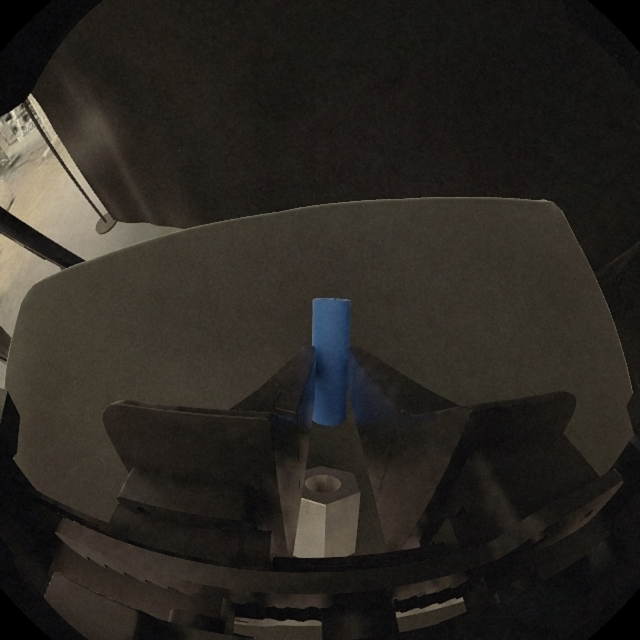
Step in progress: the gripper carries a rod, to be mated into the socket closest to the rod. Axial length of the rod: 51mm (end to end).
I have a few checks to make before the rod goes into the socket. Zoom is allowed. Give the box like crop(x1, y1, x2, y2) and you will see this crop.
crop(200, 250, 510, 560)
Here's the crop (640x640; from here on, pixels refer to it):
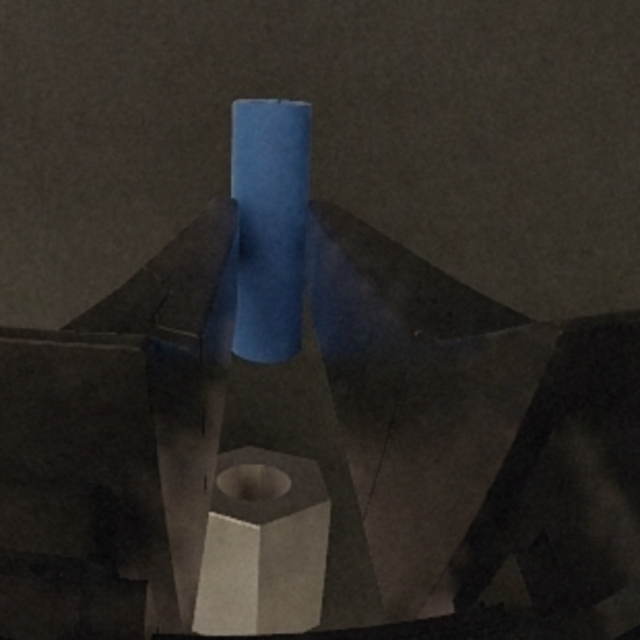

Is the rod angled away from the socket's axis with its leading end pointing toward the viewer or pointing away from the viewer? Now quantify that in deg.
Away, 9 degrees

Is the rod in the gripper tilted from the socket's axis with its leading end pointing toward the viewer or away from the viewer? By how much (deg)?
Away, 9 degrees

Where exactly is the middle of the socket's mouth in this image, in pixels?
[254, 481]

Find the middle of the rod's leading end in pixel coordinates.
[266, 350]

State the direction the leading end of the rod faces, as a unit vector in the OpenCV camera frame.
[-0.02, 0.99, 0.15]

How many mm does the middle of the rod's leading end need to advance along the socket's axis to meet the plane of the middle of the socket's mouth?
33 mm

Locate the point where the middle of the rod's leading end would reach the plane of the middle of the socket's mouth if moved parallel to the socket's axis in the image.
[262, 485]
